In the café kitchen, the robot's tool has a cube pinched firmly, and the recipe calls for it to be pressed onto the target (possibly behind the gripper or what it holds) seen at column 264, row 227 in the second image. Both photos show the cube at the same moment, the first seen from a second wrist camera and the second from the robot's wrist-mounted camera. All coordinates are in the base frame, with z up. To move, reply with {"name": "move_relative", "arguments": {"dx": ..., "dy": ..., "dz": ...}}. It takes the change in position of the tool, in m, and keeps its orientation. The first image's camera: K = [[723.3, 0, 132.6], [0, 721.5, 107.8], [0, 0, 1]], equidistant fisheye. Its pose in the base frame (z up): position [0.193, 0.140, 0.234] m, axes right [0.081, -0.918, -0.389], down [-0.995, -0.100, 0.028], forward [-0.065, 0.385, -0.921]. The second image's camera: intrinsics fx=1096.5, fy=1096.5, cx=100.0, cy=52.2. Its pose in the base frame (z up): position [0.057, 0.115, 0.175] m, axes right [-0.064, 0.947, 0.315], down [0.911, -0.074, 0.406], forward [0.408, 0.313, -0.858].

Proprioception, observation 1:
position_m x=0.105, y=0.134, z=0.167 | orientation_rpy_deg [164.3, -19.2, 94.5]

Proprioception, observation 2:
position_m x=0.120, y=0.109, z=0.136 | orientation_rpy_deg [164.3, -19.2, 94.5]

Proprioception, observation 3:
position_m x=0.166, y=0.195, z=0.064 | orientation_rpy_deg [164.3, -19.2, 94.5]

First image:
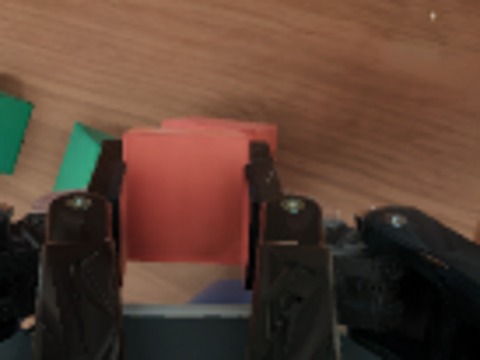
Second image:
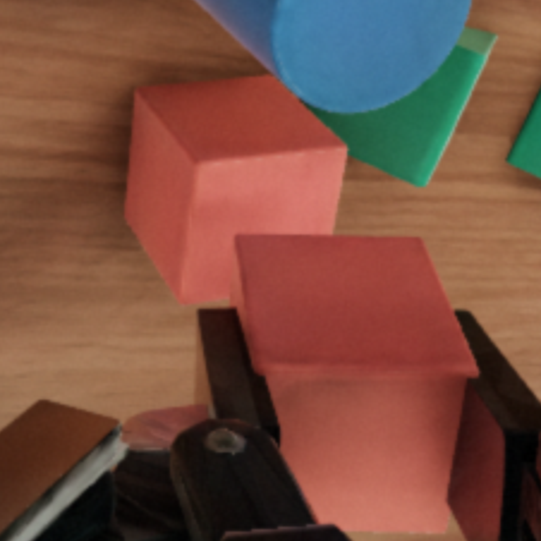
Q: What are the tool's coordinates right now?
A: x=0.166, y=0.195, z=0.064
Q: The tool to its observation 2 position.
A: {"name": "move_relative", "arguments": {"dx": -0.046, "dy": -0.086, "dz": 0.072}}
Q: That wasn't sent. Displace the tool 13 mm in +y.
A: {"name": "move_relative", "arguments": {"dx": 0.000, "dy": 0.013, "dz": 0.000}}
